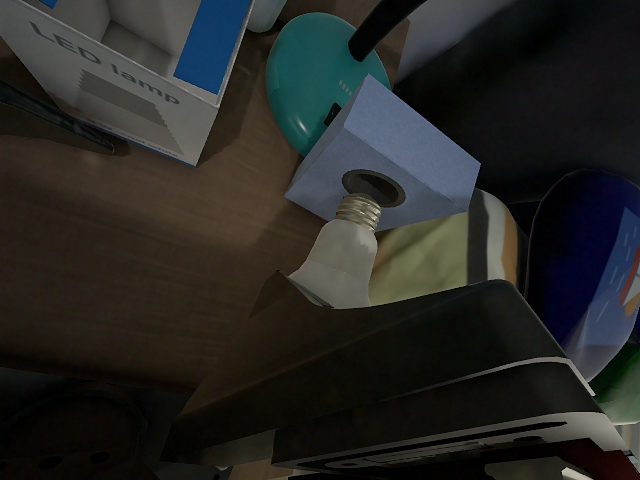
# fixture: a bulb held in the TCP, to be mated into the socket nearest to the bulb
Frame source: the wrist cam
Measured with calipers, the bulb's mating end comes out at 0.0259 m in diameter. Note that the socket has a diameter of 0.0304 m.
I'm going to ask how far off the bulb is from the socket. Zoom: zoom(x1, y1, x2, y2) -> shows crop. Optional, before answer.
zoom(280, 140, 480, 340)
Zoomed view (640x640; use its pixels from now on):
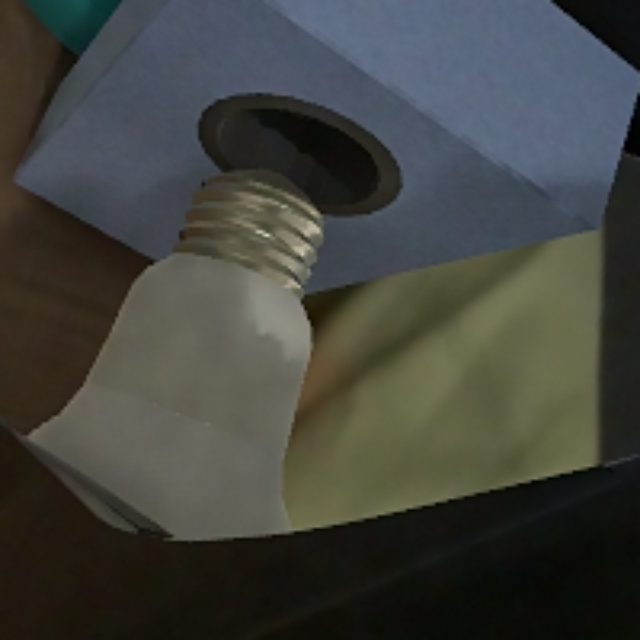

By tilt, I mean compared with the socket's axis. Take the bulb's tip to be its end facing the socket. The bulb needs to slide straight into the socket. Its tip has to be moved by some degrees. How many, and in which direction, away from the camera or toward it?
6 degrees, away from the camera.

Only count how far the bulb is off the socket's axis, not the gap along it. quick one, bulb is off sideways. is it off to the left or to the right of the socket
to the left

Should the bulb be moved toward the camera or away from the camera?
toward the camera
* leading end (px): [271, 179]
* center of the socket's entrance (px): [295, 160]
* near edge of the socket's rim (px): [314, 117]
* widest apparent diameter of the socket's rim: 171 px
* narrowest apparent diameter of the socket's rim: 85 px
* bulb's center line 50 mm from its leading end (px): [180, 426]
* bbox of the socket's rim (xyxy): [216, 107, 380, 206]
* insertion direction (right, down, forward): [0.39, -0.89, 0.24]
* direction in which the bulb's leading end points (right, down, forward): [0.36, -0.92, 0.14]
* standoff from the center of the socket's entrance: 1 mm
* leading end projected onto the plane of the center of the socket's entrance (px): [273, 174]
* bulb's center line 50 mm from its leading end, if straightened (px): [173, 420]
